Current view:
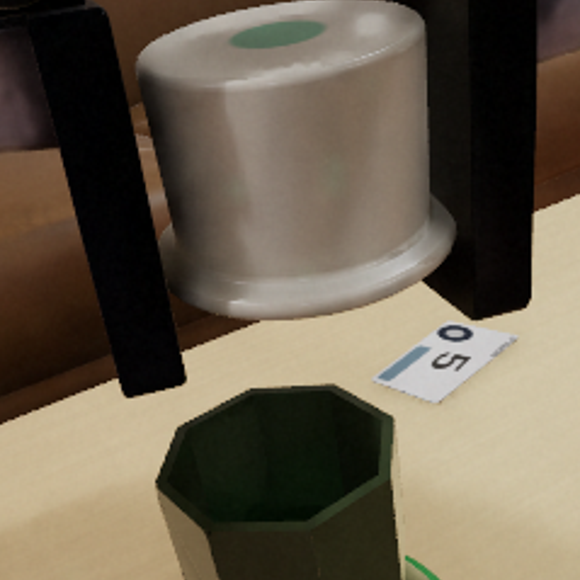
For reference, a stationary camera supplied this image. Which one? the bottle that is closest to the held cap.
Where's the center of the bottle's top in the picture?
(276, 449)
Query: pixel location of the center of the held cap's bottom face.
(304, 243)
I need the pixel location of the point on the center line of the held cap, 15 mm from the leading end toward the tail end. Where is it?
(287, 117)
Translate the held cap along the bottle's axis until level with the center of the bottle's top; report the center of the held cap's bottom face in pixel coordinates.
(323, 369)
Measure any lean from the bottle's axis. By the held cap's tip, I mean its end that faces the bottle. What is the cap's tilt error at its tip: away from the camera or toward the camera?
The tip is off by 3° away from the camera.
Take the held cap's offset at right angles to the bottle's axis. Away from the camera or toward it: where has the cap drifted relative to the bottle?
Away from it
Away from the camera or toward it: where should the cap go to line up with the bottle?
Toward it
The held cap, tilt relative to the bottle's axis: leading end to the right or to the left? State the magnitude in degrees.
1° left
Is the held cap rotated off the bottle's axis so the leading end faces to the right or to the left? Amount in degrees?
1° left
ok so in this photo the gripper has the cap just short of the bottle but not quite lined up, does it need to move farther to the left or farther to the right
farther to the left
